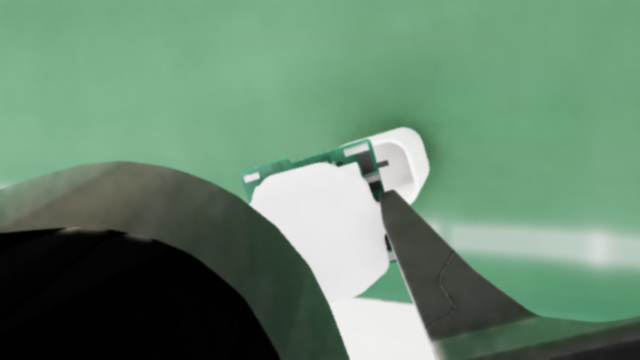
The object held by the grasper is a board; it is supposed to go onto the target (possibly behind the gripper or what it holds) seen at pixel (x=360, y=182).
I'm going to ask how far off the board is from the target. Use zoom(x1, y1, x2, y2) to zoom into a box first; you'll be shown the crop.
zoom(170, 0, 520, 350)
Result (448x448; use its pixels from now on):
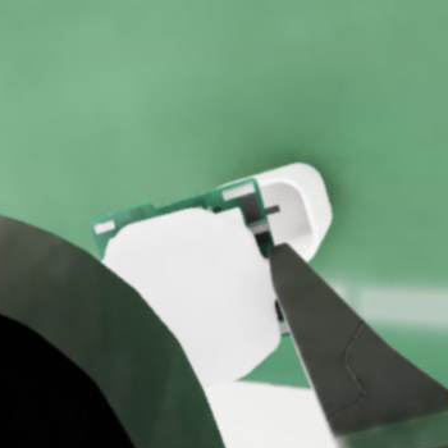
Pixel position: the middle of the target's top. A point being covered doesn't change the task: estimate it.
[244, 233]
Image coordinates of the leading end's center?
[196, 281]
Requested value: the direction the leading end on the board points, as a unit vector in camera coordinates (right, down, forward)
[0.07, -0.31, 0.95]
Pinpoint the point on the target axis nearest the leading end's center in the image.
[182, 289]
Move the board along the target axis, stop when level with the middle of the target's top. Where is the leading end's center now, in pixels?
[255, 227]
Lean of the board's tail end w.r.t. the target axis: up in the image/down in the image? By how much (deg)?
7 degrees down
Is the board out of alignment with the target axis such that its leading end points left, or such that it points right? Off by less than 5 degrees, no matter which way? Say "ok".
left
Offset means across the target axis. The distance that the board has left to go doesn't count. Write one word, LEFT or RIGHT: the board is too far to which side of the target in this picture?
RIGHT
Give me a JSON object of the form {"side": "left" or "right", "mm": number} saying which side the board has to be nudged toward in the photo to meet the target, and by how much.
{"side": "left", "mm": 3.3}
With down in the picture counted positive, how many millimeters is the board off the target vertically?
-2.1 mm
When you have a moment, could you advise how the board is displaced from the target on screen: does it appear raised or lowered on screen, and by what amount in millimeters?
Raised, 2.1 mm
